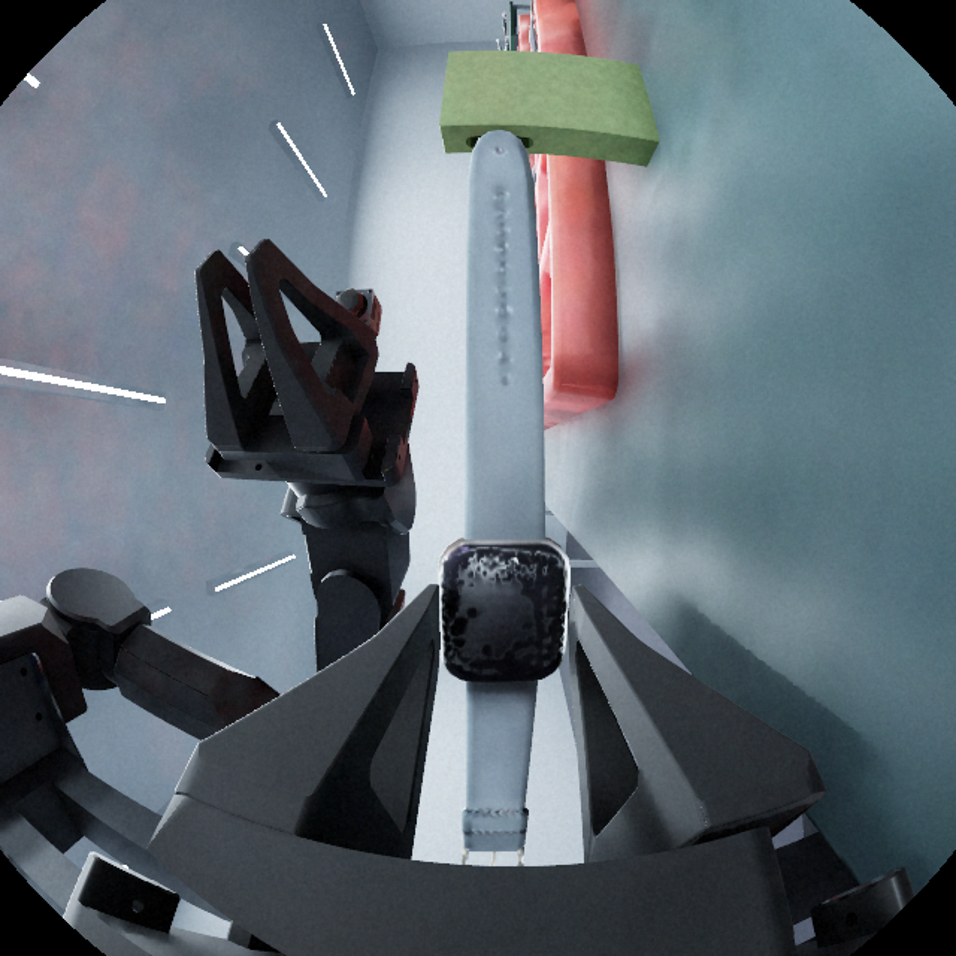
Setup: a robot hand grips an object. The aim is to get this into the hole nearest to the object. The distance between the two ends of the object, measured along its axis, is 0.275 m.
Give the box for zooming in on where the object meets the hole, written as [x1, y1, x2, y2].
[330, 40, 580, 290]
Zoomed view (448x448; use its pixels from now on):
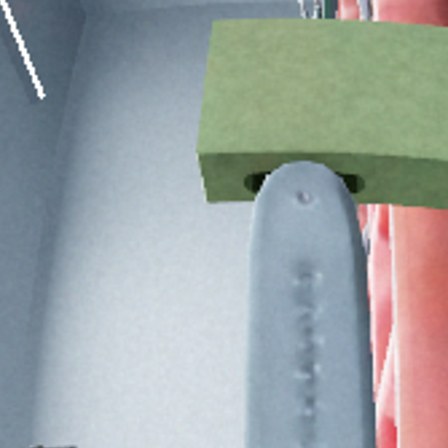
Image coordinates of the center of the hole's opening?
(304, 182)
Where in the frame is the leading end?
(303, 164)
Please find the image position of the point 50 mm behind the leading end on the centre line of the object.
(308, 375)
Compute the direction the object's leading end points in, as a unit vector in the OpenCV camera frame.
[0.00, -1.00, -0.03]
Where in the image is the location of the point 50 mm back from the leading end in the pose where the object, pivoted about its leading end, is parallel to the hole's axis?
(300, 376)
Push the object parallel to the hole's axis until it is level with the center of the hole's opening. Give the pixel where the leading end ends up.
(304, 145)
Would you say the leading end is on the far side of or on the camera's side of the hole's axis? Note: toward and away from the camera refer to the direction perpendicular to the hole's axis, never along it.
Camera's side
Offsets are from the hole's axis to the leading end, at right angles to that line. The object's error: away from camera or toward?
Toward the camera.
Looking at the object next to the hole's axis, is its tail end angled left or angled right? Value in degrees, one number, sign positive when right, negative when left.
2
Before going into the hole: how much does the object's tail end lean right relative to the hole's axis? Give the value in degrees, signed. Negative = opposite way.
2
